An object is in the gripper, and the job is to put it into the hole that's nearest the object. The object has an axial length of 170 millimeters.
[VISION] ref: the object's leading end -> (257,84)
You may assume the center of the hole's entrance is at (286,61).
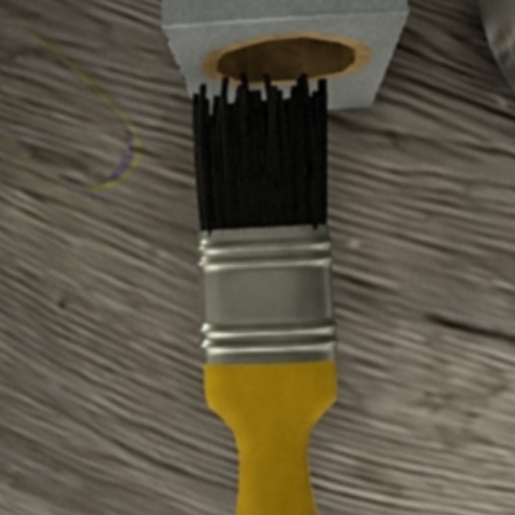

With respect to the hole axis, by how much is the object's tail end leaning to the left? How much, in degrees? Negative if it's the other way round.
1
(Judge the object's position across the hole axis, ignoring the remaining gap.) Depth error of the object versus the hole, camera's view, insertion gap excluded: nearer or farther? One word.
nearer
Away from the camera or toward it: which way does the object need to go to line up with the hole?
away
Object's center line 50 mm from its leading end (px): (267,325)
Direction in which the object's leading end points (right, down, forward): [-0.04, -0.95, 0.31]
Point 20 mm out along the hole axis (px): (292,148)
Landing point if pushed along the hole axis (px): (256,57)
